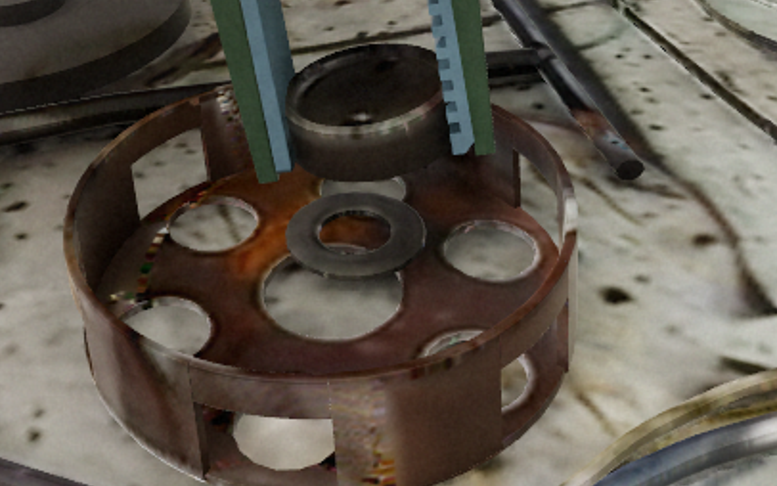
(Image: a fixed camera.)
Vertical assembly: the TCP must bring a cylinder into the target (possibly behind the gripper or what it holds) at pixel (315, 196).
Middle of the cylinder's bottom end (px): [376, 134]
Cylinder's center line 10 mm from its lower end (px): [367, 88]
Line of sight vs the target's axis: 55.1 degrees
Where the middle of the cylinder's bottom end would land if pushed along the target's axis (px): [379, 188]
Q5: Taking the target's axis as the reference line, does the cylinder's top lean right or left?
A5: Left
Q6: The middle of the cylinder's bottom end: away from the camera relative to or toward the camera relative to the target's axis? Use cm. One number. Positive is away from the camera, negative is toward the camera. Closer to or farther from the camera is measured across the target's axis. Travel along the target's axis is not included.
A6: 0.19
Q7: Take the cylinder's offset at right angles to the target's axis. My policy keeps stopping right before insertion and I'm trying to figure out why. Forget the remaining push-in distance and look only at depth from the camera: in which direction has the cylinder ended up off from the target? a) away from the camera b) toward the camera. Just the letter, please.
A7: a
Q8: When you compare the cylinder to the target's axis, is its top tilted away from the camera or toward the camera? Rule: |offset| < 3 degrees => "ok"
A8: ok
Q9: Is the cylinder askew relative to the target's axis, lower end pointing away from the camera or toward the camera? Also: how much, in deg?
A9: 1.9 degrees toward
